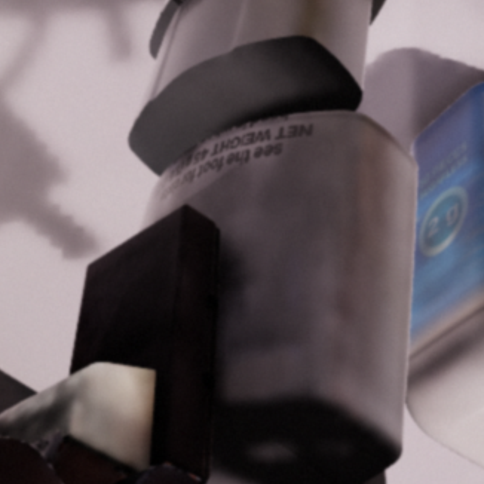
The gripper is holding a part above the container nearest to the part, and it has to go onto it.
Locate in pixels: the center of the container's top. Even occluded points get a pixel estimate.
(239, 122)
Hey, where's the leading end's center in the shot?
(274, 188)
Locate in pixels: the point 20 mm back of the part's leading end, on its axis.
(257, 294)
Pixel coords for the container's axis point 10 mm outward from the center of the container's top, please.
(229, 166)
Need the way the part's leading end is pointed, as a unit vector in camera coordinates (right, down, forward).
[0.18, -0.76, 0.63]
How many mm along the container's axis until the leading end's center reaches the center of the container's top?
5.4 mm
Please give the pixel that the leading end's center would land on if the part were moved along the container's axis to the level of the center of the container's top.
(278, 165)
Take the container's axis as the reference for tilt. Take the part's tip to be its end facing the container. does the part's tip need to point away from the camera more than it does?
yes
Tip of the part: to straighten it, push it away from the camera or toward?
Away
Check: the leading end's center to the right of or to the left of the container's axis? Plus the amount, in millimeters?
7.6 mm right
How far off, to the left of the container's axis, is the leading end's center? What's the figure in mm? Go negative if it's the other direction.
-7.6
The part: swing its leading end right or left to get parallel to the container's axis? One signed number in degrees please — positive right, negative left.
1
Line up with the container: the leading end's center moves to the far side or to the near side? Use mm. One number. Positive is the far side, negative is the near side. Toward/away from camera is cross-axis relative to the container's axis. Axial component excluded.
-7.6
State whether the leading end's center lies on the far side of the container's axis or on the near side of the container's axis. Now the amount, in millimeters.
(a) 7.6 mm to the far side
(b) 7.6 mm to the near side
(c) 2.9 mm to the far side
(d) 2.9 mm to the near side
a
